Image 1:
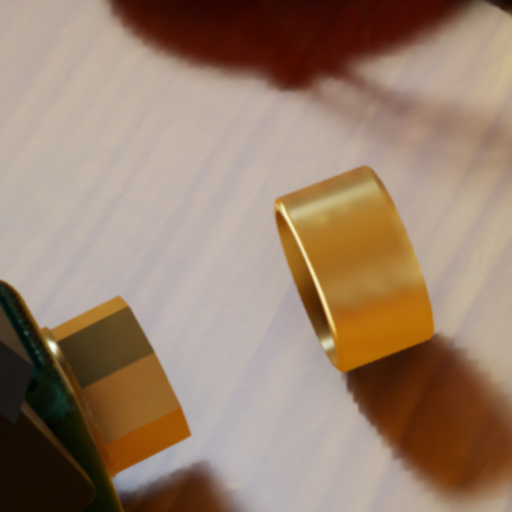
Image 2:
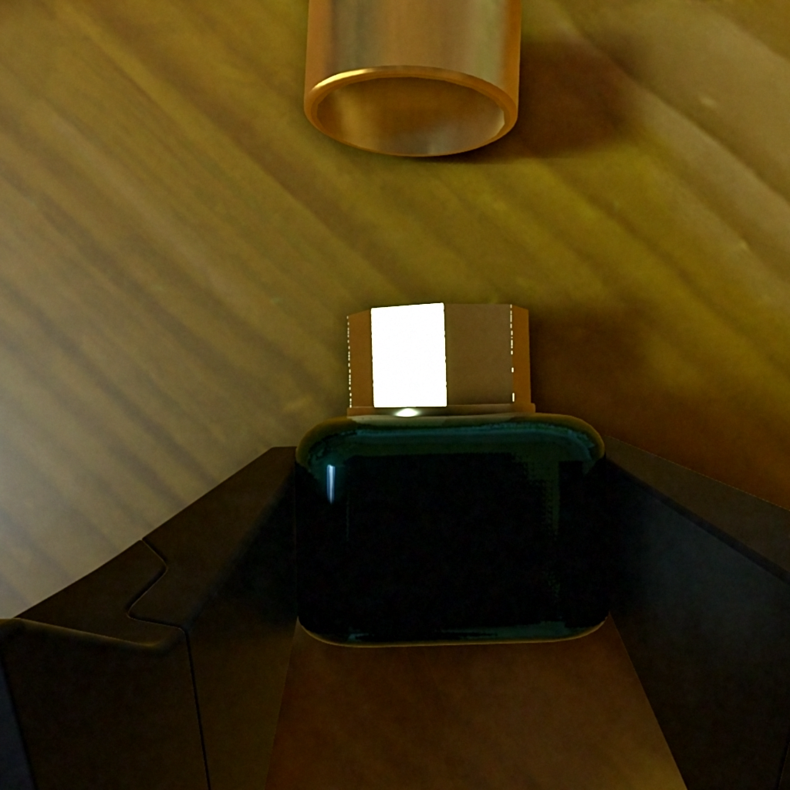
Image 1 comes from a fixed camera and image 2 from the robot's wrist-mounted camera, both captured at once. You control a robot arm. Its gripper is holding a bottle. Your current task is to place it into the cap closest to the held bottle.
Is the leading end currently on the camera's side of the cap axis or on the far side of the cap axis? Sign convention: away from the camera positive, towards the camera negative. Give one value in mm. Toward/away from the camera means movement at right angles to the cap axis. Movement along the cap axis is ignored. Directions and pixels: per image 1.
-4.1
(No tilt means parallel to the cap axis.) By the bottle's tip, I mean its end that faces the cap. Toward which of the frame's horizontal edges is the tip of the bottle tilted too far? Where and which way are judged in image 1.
Toward the top edge
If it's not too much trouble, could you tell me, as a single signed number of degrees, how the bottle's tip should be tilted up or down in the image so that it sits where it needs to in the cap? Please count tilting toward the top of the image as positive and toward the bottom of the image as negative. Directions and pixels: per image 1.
-4°
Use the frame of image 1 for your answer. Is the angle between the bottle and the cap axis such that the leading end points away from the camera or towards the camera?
away
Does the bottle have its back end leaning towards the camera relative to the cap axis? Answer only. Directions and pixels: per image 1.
yes
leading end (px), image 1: [157, 364]
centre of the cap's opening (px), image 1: [305, 286]
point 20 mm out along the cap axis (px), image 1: [191, 330]
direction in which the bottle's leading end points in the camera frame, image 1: [0.89, -0.42, 0.15]
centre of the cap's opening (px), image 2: [410, 120]
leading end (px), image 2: [437, 310]
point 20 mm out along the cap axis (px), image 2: [404, 257]
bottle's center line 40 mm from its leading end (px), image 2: [443, 592]
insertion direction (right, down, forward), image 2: [0.04, -1.00, 0.05]
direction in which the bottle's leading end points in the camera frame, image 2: [-0.02, -1.00, 0.01]
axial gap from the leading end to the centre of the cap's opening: 27.3 mm
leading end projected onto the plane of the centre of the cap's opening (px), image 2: [445, 122]
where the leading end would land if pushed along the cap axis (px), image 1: [315, 303]
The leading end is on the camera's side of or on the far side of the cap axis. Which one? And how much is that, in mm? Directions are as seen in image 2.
far side, 0.2 mm
